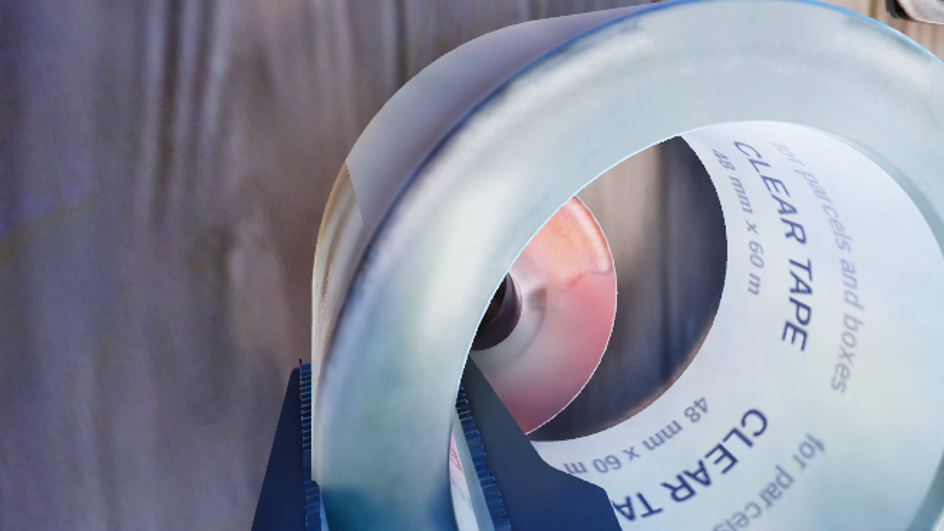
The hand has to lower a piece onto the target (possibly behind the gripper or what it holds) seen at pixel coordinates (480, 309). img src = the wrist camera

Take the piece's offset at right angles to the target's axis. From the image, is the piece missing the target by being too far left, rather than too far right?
No

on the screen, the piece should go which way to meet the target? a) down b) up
a

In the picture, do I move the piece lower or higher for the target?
Move it lower in the picture.

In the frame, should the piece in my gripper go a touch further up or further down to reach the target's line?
down
